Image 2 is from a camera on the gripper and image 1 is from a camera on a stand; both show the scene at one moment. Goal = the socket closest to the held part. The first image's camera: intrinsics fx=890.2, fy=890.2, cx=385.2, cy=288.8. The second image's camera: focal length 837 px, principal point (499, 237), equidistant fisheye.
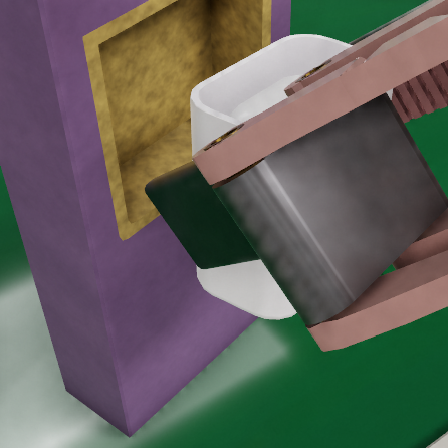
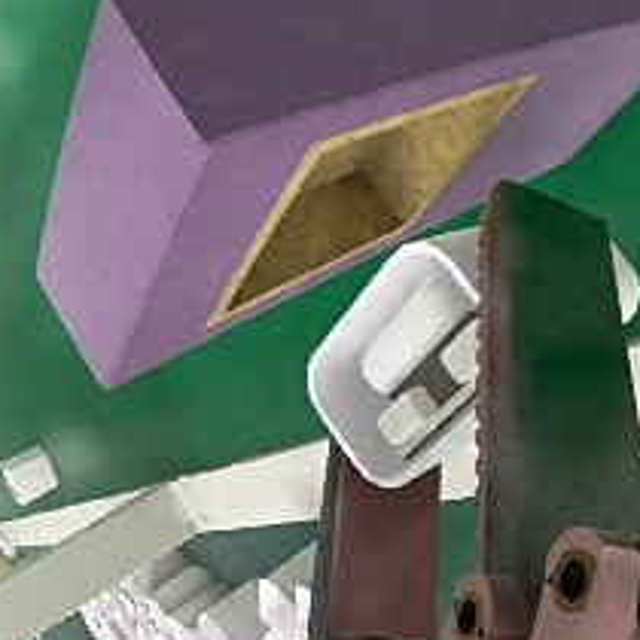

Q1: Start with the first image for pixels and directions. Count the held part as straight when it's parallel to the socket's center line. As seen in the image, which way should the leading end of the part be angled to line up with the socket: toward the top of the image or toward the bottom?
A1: top
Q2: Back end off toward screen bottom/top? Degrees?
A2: Toward screen top, 7°
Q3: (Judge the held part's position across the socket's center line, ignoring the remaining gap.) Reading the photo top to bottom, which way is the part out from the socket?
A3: Toward the bottom
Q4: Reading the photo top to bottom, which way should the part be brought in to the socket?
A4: Toward the top
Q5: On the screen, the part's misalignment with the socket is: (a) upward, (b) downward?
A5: (b) downward
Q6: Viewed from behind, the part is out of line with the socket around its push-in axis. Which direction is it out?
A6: Clockwise
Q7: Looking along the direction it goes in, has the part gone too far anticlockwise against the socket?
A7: No
